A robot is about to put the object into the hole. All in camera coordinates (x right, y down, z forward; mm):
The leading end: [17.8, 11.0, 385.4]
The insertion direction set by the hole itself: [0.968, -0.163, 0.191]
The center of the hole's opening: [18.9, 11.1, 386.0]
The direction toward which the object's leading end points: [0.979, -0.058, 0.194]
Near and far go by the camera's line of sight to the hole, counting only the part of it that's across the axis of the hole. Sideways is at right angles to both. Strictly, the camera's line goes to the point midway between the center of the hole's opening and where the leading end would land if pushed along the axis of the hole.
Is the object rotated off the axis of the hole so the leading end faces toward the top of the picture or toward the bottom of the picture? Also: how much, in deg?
down, 6°

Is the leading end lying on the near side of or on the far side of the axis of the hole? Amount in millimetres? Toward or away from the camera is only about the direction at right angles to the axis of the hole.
near side, 0.3 mm

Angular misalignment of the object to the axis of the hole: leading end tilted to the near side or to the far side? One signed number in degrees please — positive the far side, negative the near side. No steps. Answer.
0

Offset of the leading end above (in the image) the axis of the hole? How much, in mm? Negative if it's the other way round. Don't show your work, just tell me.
0.2
